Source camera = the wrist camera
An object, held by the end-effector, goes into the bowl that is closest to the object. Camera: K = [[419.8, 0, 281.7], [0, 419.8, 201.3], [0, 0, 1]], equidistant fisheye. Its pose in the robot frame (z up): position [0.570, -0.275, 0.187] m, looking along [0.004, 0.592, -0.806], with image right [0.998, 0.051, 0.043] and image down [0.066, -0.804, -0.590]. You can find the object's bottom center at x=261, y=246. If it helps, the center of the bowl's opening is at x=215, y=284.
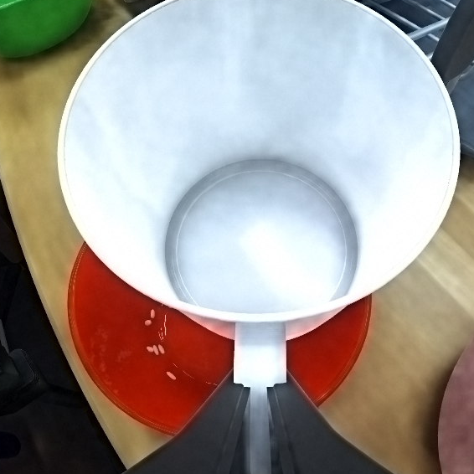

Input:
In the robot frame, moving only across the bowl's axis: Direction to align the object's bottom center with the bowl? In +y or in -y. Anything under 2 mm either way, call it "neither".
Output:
-y
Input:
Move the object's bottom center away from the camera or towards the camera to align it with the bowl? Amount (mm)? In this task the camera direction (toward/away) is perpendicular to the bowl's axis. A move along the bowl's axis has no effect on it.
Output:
Towards, 8.4 mm
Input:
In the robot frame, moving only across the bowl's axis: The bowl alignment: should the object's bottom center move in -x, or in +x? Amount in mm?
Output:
-x, 15.4 mm
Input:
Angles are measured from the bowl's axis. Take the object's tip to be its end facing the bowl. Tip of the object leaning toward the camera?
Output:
No
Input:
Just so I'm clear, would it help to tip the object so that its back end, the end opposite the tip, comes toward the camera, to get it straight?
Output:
No
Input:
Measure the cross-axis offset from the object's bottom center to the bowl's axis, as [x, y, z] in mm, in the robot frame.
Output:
[-15.4, -11.6, 0.0]
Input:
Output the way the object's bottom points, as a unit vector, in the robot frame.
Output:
[-0.01, 0.22, -0.98]
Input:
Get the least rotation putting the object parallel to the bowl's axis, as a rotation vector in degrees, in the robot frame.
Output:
[-12, 0, 0]
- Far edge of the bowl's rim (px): x=208, y=171
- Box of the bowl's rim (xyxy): [75, 172, 363, 432]
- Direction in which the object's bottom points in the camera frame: [-0.04, 0.40, 0.91]
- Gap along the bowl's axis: 9.3 mm
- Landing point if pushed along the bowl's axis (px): x=261, y=259
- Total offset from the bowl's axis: 19.3 mm
